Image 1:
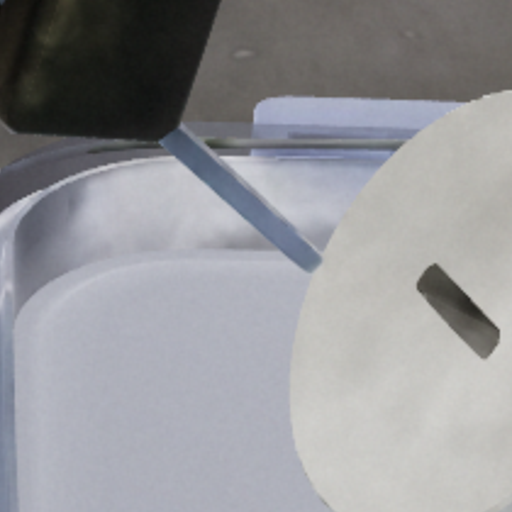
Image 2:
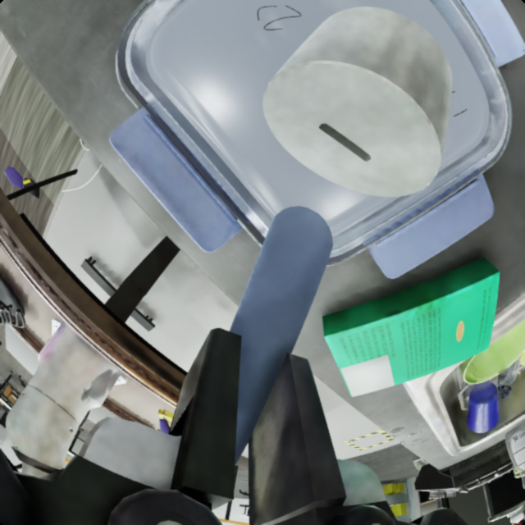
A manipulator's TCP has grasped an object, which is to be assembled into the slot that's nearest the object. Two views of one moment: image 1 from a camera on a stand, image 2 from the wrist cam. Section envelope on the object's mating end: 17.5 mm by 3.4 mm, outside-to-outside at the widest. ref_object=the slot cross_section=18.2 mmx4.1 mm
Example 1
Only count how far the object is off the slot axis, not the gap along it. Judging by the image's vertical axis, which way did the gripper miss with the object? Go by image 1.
Down
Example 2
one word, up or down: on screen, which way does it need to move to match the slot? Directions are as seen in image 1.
up
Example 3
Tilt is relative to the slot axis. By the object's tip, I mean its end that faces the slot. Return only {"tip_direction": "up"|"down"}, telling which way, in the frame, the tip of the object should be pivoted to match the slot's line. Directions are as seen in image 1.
{"tip_direction": "up"}
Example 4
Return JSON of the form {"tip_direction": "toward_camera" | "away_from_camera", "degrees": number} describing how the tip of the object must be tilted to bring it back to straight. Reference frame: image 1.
{"tip_direction": "toward_camera", "degrees": 5.8}
